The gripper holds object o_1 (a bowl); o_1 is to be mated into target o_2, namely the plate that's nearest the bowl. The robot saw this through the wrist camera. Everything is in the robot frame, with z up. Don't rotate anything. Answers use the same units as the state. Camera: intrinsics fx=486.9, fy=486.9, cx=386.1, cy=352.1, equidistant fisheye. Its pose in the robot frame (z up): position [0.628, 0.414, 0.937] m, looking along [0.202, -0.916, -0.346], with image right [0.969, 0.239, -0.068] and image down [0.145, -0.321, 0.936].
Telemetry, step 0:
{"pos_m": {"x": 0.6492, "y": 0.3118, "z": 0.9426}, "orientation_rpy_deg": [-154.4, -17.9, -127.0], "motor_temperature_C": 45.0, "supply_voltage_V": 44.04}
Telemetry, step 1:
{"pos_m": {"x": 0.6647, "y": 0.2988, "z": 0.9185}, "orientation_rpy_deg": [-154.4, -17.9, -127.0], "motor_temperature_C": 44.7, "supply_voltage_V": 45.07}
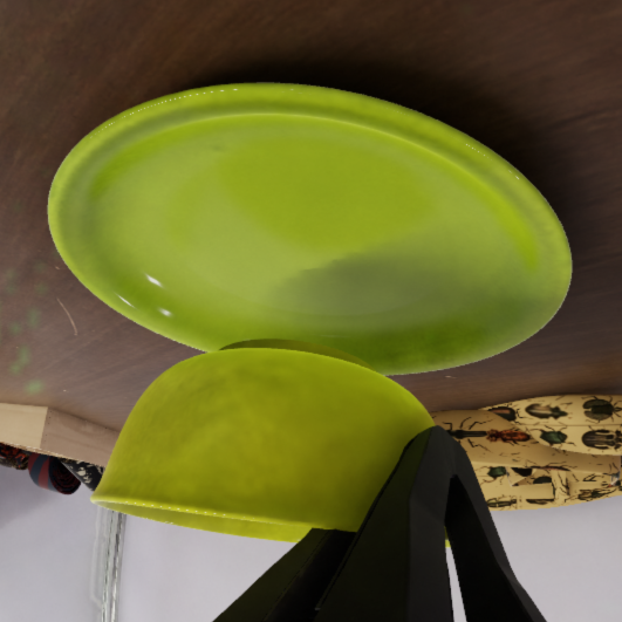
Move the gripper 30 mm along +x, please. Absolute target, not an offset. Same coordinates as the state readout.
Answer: {"x": 0.6947, "y": 0.2988, "z": 0.9185}

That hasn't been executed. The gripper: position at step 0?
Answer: {"x": 0.6492, "y": 0.3118, "z": 0.9426}
